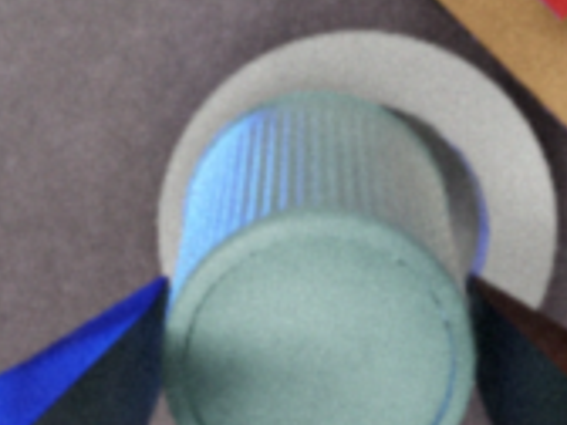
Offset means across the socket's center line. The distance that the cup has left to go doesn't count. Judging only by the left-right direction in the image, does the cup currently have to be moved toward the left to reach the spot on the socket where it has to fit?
No

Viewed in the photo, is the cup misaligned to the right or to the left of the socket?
Left

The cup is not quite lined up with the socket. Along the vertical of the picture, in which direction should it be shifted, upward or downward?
Downward

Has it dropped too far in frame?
No

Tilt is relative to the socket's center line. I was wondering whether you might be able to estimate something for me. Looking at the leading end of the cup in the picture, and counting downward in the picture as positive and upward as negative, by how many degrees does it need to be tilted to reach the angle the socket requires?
+4°

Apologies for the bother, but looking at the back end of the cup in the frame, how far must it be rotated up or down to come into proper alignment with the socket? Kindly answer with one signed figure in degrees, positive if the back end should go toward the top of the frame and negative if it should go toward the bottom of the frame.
+4°

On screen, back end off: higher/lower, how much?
Lower, 4°
